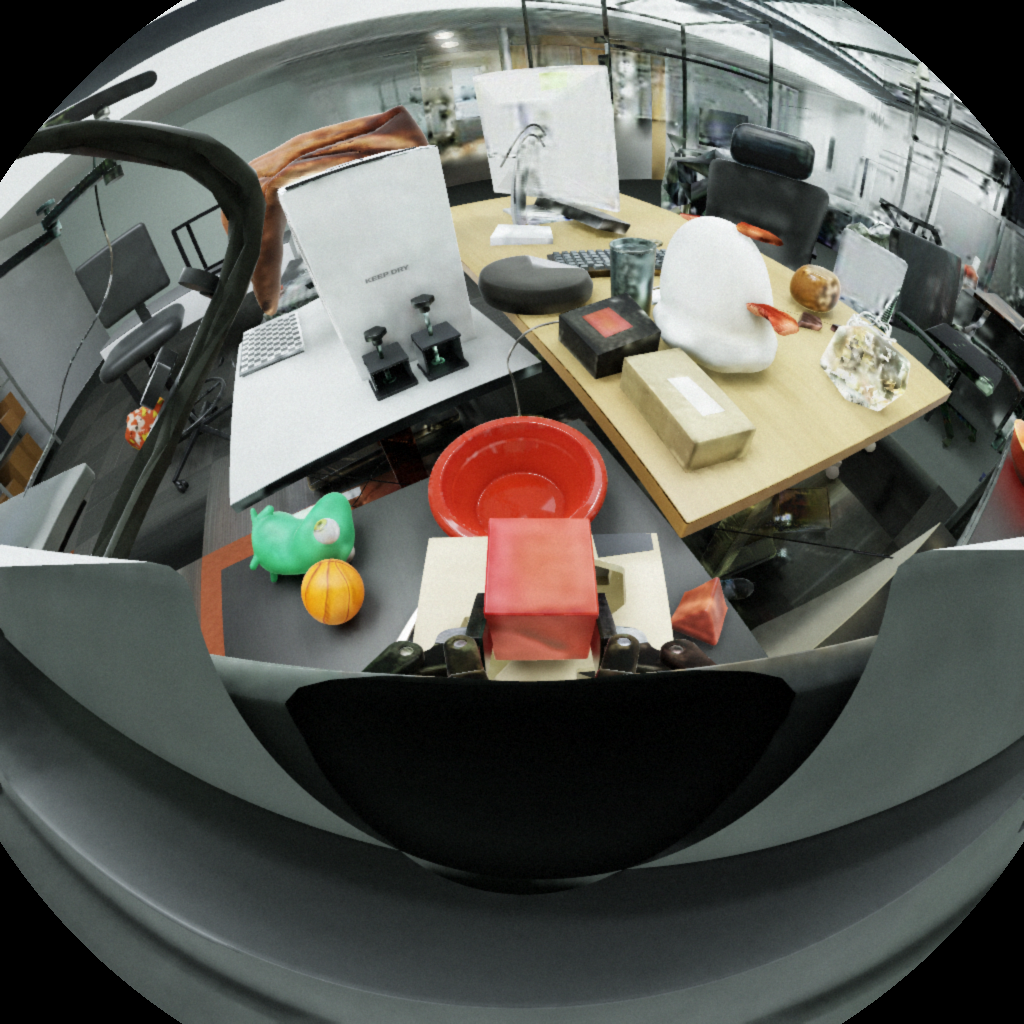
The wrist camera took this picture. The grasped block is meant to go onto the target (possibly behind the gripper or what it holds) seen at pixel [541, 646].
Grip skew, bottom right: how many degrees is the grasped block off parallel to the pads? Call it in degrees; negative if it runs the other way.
+1.8

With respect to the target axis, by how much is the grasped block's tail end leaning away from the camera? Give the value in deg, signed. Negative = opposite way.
+1.3

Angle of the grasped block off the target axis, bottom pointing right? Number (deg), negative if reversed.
-0.2

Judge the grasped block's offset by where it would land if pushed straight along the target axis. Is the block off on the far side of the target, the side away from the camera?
Yes

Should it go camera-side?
Yes.

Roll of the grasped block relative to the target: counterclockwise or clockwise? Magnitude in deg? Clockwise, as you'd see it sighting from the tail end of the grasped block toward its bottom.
1.1 deg counterclockwise

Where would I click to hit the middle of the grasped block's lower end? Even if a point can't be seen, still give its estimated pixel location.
(540, 616)

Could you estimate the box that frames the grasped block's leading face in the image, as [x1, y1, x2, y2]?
[494, 574, 588, 661]

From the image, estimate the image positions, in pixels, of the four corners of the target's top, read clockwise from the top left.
(428, 537), (657, 531), (686, 771), (396, 769)

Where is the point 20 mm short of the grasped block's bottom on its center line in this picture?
(539, 599)

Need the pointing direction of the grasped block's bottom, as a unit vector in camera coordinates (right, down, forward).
[0.09, 0.61, 0.79]

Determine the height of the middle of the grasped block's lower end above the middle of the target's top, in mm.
15

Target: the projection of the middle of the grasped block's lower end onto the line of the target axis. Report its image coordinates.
(540, 637)
